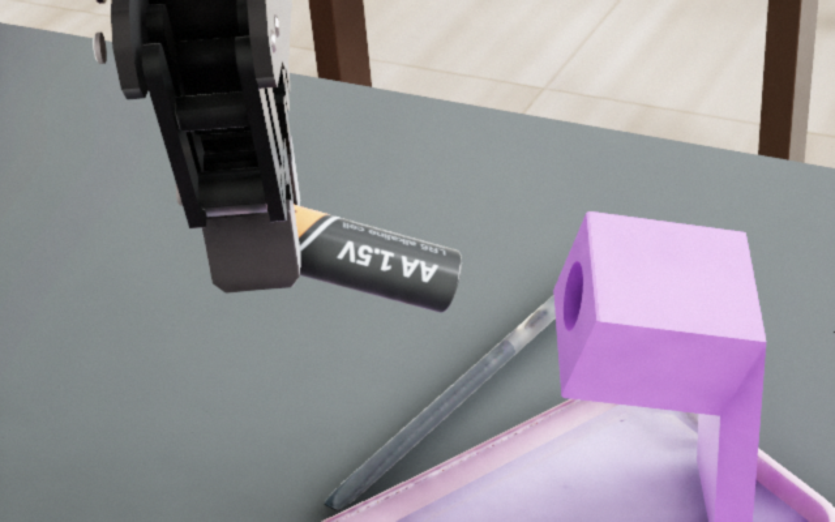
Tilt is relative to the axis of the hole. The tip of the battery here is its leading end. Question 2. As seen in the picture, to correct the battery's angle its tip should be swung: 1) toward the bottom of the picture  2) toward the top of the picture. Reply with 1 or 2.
2

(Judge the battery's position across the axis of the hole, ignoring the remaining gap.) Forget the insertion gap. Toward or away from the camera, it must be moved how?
Toward the camera

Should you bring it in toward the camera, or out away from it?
In toward the camera

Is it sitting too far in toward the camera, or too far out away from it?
Too far out away from it

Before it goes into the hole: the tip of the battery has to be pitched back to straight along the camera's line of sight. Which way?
Toward the lens

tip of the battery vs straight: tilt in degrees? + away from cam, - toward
+6°

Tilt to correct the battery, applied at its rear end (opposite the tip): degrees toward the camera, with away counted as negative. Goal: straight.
-6°
